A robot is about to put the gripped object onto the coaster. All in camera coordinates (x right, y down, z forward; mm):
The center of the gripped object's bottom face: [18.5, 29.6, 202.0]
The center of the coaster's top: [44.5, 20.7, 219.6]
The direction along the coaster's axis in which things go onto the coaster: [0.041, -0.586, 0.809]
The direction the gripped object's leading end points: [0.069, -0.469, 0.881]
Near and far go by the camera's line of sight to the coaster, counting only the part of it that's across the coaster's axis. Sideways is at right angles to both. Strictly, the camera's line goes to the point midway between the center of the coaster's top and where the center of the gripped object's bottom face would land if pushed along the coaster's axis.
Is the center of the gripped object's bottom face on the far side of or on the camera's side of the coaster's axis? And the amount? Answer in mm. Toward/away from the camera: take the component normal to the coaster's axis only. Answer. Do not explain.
7.4 mm to the camera's side
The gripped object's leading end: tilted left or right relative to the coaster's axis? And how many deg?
0.3° right
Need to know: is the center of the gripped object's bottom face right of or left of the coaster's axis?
left
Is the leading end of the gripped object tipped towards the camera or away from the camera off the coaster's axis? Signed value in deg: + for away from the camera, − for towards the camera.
8.0
